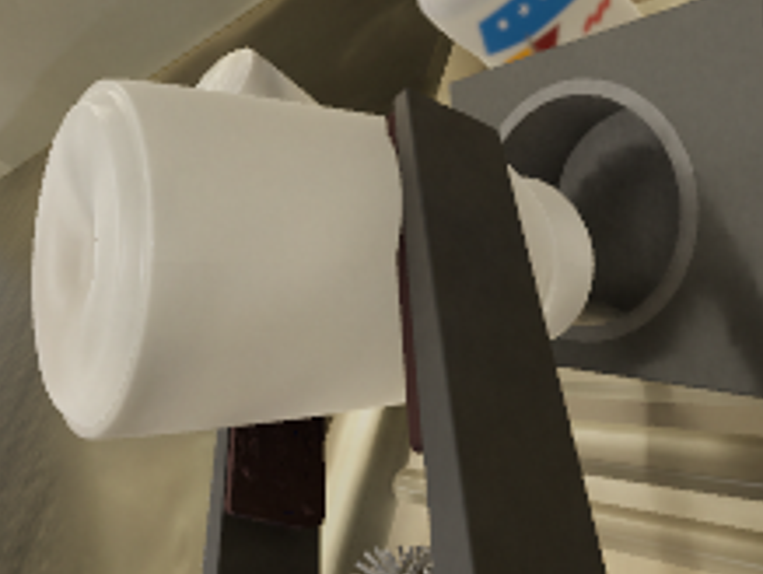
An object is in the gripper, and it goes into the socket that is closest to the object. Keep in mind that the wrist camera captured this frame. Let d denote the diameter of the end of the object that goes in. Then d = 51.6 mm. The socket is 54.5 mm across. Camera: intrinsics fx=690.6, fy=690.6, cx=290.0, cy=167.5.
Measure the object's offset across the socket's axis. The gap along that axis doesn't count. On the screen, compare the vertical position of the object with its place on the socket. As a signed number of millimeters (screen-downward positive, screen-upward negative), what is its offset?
+12 mm
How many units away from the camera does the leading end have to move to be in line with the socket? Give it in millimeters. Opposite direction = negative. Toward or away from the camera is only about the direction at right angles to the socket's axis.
1
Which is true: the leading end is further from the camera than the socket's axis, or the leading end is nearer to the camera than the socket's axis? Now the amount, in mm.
Nearer, 1 mm
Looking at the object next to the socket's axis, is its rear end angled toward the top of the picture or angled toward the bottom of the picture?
Up
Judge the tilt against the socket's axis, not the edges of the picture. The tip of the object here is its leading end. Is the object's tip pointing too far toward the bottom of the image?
Yes
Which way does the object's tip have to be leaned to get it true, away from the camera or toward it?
Toward
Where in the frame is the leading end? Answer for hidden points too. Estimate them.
(521, 260)
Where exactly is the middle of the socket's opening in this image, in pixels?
(569, 208)
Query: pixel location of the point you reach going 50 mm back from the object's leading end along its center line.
(344, 257)
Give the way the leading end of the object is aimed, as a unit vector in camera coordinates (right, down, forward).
[0.84, 0.08, 0.54]
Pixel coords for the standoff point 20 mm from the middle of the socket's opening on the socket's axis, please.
(508, 206)
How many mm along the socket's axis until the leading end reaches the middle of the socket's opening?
17 mm
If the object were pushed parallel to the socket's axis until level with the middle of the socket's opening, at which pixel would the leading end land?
(573, 259)
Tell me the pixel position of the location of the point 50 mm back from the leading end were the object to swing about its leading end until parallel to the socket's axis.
(333, 264)
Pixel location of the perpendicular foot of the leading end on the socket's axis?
(518, 207)
